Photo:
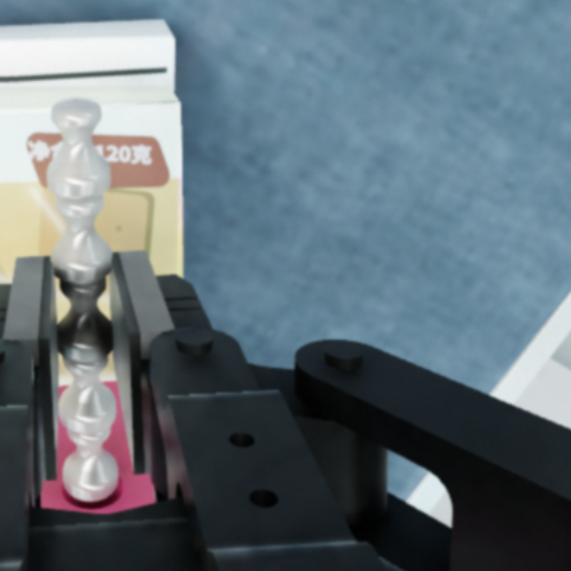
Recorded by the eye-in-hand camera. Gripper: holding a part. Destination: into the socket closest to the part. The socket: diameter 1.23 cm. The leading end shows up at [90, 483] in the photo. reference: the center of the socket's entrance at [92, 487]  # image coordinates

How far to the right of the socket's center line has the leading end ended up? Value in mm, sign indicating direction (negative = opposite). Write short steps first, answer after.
Leading end at [90, 483], socket at [92, 487]
Gap along the axis ≈ 0.8 mm
Pushed straight in, it lands at [91, 486]
Its miss has a component of 1.3 px to the left
Scale that way ≈ 5.06 px/mm
Offset = 1.3 / 5.06 = 0.3 mm
Final answer: -0.3
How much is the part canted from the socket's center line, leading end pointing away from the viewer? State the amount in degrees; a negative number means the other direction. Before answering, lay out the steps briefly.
If it were straight, the part would be seen about 52° from end-on
It's seen about 46° from end-on
Its back end leans 52 - 46 = 6° toward the viewer, so its leading end points away from the viewer
Final answer: 6
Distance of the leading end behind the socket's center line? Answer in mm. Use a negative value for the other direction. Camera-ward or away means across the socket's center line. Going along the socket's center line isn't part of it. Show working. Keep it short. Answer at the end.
Leading end at [90, 483], socket at [92, 487]
Gap along the axis ≈ 0.8 mm
Pushed straight in, it lands at [91, 486]
Its miss has a component of 0.8 px away from the viewer
Scale that way ≈ 3.4 px/mm
Offset = 0.8 / 3.4 = 0.2 mm
Final answer: 0.2
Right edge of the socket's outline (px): [123, 486]
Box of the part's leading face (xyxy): [63, 463, 118, 504]
